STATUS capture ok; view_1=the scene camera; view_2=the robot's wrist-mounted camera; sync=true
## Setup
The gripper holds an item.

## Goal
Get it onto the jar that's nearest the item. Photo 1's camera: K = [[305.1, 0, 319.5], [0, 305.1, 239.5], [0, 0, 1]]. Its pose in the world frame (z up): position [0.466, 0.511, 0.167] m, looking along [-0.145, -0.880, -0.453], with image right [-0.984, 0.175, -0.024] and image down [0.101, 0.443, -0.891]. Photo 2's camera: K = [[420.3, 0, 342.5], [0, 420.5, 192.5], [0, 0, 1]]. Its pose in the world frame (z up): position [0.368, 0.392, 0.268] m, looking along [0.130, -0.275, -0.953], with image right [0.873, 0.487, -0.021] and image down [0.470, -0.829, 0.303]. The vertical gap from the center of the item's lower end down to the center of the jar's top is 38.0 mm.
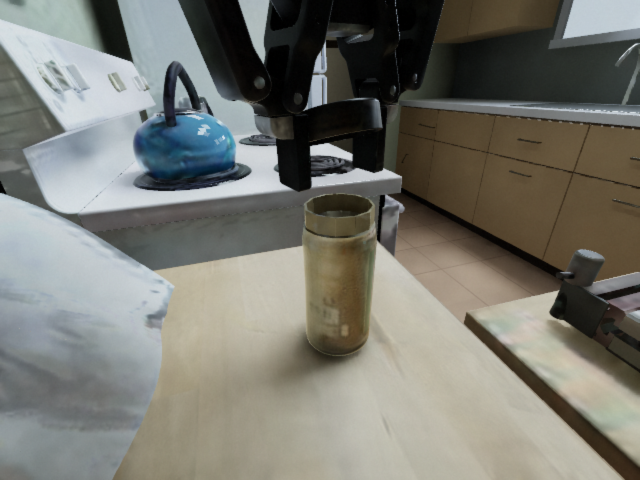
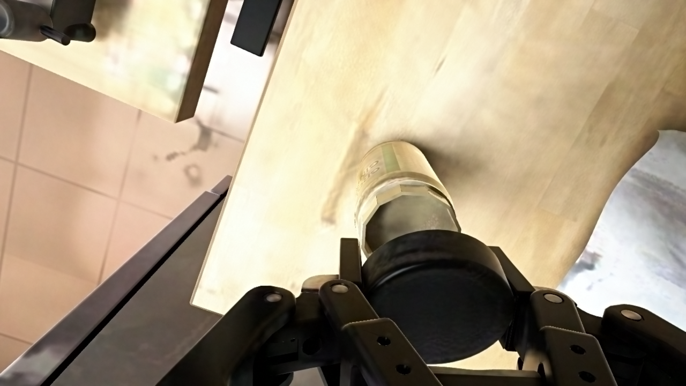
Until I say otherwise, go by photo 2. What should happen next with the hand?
Tilt the item's back end 5 degrees right and 14 degrees closer to the camera, pivoting on its leading end. Shift the item 1.1 mm left. Then push it straight on.
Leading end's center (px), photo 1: [338, 139]
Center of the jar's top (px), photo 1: [339, 204]
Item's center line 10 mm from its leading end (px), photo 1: [334, 120]
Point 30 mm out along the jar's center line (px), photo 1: [339, 153]
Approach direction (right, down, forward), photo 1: [0.02, 0.89, 0.45]
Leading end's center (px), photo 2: [428, 284]
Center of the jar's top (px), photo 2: [410, 239]
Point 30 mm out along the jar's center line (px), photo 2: [421, 273]
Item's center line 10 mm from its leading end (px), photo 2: [433, 306]
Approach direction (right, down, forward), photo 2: [0.02, -0.30, 0.95]
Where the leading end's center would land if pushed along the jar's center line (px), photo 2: [413, 238]
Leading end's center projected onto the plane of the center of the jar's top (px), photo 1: [337, 204]
